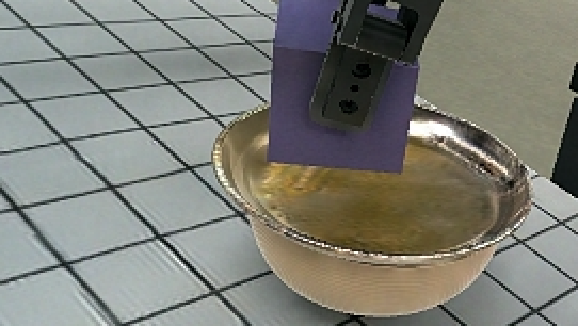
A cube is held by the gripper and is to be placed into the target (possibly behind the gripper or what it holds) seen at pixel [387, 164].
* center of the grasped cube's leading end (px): [337, 134]
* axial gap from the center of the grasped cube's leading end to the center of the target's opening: 17.5 mm
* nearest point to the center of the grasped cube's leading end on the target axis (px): [392, 132]
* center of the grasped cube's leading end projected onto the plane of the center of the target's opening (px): [333, 168]

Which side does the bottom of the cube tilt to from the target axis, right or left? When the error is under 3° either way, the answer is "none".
none

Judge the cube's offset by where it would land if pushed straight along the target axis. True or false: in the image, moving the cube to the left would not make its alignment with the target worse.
False

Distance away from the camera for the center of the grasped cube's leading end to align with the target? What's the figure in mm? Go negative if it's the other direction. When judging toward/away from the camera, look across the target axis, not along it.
9.2

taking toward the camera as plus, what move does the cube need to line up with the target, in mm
-9.2 mm

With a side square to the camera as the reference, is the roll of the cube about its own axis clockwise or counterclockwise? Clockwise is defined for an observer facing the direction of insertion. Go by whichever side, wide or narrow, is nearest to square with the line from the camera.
counterclockwise
